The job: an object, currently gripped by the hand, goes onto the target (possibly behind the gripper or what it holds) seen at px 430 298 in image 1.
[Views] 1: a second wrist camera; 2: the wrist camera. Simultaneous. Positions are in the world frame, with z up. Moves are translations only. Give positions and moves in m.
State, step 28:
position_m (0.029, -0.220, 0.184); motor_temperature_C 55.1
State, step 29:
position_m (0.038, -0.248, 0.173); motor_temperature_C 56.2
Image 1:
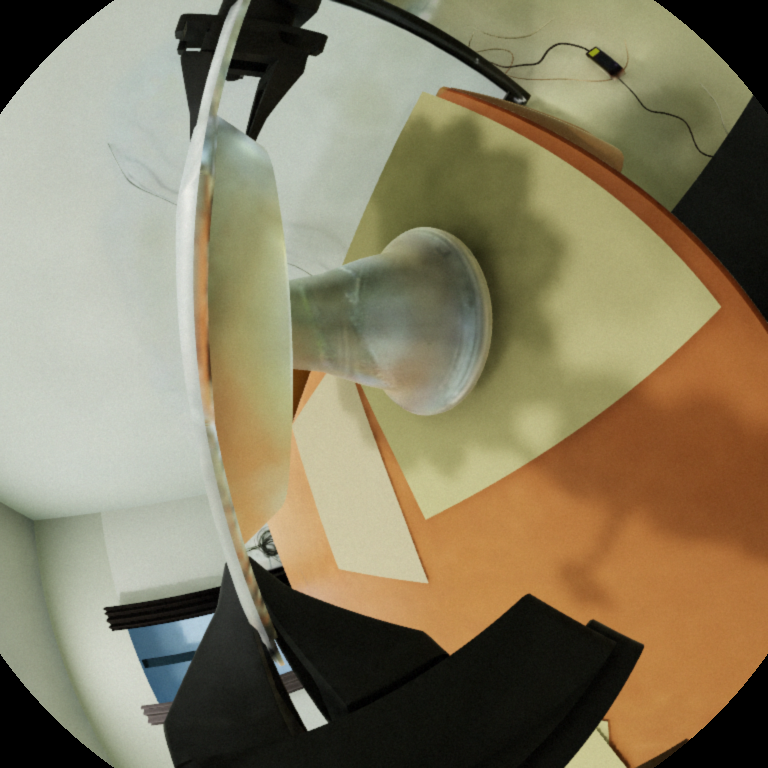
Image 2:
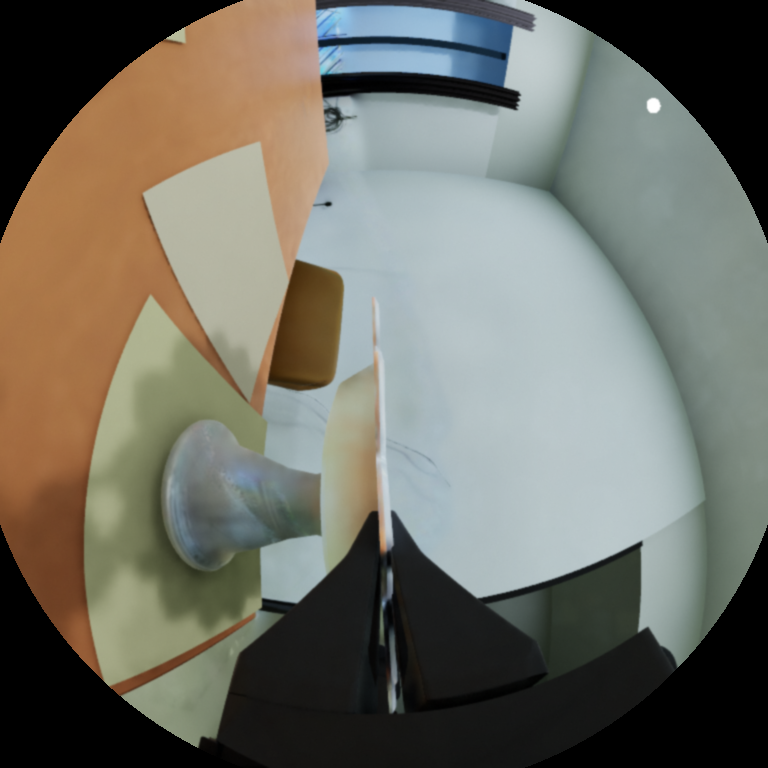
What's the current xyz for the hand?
(0.038, -0.248, 0.173)
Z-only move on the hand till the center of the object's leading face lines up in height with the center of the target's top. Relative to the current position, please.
(0.000, 0.000, -0.012)
